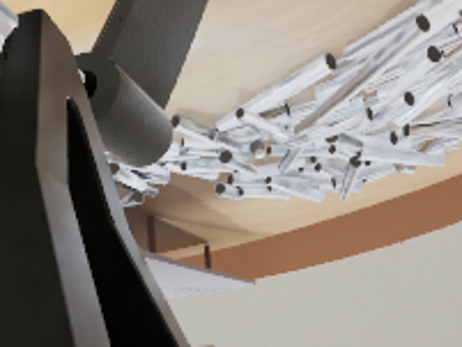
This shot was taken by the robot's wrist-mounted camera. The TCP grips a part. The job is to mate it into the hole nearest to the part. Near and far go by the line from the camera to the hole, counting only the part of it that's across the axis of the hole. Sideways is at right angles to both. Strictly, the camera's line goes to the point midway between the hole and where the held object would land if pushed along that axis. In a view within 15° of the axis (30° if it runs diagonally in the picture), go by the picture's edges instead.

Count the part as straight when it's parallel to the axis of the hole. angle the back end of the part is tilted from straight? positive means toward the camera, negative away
+10°

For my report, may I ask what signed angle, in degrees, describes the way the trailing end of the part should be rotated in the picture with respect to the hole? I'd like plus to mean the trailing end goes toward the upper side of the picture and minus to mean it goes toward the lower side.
+2°

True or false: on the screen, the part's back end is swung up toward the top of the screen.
False

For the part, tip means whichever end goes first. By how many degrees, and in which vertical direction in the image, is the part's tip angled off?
2° up

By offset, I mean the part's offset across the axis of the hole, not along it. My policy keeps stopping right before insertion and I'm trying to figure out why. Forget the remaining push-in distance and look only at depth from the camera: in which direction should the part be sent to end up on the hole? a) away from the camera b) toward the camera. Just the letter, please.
a
